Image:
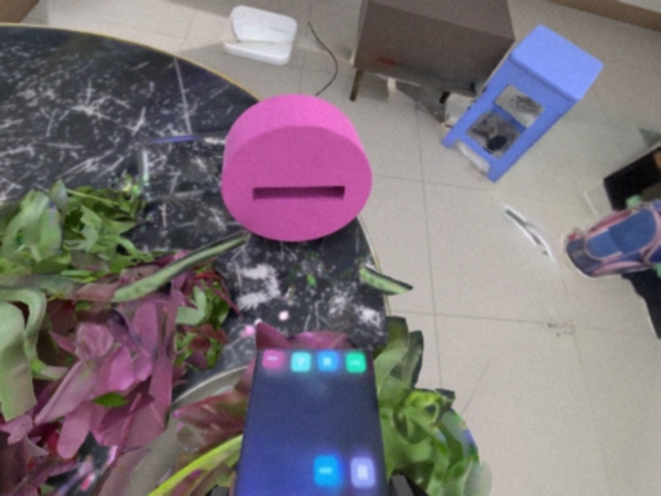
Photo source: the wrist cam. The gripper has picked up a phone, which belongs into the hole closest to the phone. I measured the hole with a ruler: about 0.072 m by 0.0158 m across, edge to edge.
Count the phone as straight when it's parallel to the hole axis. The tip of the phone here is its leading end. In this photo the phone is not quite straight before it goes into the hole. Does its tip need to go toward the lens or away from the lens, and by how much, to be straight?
Toward the lens, 6.6°
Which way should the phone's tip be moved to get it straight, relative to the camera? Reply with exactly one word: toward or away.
toward
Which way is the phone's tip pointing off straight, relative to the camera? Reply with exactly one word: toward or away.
away
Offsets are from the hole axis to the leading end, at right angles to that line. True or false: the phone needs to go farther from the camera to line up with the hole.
False
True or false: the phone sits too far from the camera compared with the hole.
True
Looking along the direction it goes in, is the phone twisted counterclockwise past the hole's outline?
Yes.
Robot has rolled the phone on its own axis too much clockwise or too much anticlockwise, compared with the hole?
anticlockwise
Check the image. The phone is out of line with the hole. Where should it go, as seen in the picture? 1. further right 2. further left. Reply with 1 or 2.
1
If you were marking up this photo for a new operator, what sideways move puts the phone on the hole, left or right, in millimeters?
Right, 5 mm
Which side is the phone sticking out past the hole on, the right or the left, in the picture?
left
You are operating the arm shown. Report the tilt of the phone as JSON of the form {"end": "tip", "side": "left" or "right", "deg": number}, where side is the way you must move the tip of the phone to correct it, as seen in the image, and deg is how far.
{"end": "tip", "side": "left", "deg": 8.5}
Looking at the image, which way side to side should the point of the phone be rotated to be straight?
Left
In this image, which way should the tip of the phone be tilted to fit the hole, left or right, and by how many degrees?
Left, 8.5 degrees
